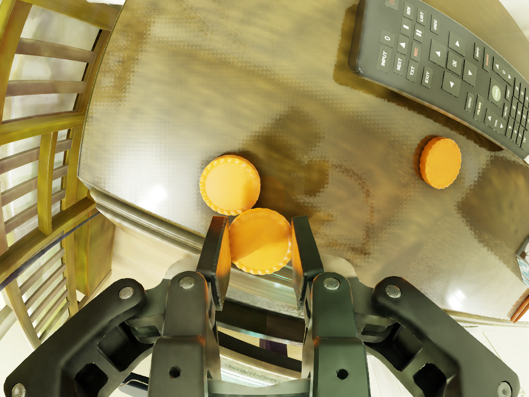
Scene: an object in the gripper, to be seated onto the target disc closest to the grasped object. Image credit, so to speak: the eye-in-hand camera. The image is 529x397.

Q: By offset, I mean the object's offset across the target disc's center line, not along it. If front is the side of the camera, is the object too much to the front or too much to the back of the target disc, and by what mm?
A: Too much to the back, 16.4 mm.
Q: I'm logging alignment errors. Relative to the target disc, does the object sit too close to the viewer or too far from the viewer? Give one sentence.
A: It sits too far from the viewer.
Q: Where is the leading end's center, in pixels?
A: [260, 239]
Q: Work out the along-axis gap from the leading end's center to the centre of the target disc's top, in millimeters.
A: 16.7
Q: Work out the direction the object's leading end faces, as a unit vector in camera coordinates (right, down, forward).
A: [0.00, -0.24, 0.97]
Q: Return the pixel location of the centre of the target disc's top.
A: [229, 187]
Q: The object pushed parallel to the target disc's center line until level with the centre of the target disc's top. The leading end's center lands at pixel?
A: [261, 223]
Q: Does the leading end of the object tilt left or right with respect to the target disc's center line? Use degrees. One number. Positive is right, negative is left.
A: 1
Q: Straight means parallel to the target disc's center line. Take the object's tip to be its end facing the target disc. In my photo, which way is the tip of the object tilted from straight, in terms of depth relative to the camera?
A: Away from the camera
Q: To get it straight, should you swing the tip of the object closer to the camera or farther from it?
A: closer
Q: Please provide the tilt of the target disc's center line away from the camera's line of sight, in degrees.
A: 21
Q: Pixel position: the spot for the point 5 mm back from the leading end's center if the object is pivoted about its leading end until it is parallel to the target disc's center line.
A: [260, 245]
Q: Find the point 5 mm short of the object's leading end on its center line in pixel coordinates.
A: [260, 243]
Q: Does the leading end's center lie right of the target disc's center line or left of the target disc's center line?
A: right
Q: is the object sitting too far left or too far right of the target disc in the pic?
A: too far right
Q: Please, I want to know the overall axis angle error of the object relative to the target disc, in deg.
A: 8
